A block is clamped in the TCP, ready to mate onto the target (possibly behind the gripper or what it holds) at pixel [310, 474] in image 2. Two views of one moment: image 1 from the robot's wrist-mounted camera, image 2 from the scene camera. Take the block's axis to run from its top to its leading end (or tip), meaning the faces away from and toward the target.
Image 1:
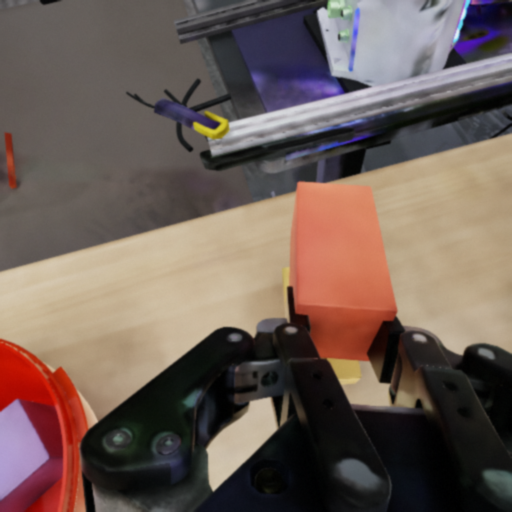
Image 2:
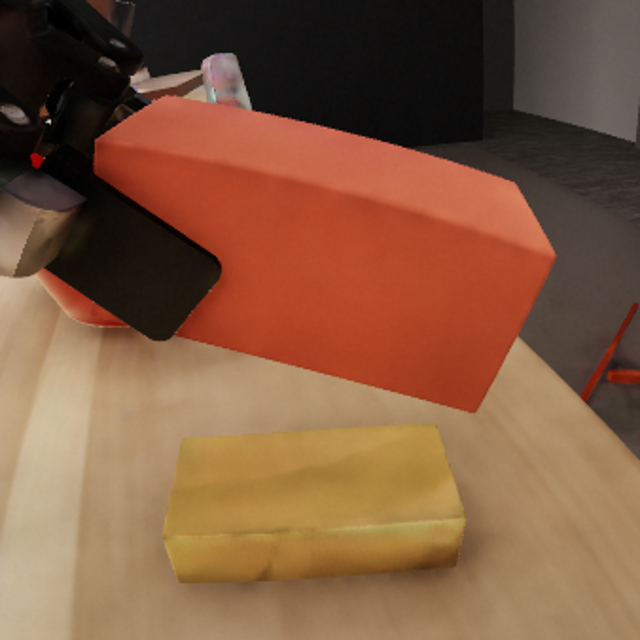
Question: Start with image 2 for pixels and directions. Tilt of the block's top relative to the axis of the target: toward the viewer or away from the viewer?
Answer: toward
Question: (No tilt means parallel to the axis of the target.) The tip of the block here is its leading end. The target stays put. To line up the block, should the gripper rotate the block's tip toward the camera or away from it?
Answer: Rotate the tip 7° toward the camera.
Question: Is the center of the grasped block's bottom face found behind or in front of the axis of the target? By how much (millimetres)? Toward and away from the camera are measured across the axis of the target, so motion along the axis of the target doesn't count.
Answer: 0.0 mm
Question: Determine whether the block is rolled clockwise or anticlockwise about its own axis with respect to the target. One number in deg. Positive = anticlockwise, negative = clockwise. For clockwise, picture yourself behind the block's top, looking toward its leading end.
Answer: -8
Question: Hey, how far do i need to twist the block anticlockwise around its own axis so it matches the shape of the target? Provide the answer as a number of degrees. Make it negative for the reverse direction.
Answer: 8
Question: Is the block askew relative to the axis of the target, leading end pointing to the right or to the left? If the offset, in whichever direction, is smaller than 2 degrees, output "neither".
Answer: left
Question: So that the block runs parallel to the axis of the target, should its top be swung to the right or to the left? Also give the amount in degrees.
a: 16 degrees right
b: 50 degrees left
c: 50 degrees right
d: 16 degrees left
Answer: d
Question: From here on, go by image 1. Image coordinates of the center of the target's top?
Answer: [318, 317]
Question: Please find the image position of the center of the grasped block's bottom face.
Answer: [325, 289]
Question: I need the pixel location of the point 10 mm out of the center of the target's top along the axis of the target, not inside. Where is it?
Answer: [320, 312]
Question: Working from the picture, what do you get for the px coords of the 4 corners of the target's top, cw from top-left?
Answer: [281, 266], [340, 261], [363, 378], [293, 383]
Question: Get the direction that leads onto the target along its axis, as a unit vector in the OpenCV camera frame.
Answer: [0.07, 0.47, 0.88]
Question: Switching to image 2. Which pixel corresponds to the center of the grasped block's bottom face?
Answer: [294, 315]
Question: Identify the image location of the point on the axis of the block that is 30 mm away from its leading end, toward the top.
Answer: [327, 183]
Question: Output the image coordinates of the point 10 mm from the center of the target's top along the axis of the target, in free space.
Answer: [308, 444]
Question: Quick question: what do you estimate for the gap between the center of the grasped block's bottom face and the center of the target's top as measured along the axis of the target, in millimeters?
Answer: 45.2 mm
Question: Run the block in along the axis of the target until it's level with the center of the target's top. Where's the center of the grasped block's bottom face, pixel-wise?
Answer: [308, 474]
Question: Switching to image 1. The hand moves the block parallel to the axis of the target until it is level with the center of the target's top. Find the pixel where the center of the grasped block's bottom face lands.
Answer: [319, 318]
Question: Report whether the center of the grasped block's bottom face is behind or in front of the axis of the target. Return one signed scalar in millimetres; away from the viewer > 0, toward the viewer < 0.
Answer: -0.4
